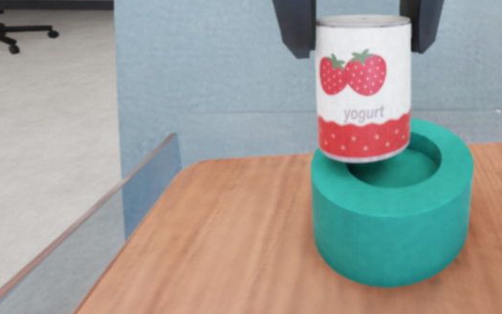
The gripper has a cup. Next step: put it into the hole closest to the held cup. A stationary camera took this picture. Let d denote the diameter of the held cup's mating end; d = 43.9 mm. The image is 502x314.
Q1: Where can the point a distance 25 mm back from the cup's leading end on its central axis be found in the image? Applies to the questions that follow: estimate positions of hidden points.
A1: [364, 91]

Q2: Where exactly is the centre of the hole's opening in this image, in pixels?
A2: [394, 155]

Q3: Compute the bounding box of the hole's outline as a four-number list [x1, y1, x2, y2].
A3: [345, 130, 441, 187]

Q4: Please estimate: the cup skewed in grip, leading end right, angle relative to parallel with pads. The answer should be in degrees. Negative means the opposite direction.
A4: 0

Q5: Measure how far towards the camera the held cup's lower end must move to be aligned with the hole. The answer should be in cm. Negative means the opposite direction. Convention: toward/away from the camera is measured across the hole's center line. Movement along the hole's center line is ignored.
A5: 0.4

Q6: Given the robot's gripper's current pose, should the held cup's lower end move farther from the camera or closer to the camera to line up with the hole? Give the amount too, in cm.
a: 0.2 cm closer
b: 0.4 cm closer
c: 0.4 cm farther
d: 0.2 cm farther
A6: b

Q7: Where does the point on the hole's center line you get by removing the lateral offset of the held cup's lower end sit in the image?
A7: [394, 144]

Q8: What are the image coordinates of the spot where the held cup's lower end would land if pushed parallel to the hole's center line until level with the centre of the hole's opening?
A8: [365, 151]

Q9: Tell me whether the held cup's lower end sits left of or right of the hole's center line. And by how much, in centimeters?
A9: 1.4 cm left

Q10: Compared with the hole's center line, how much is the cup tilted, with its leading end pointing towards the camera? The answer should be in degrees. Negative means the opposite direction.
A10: 8

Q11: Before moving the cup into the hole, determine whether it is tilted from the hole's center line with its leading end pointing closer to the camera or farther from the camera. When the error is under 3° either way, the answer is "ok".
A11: closer

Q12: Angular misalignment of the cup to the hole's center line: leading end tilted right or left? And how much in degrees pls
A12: 1° right

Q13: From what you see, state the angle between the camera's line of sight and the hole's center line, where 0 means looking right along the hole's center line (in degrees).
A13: 56

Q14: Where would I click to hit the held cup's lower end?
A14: [365, 141]
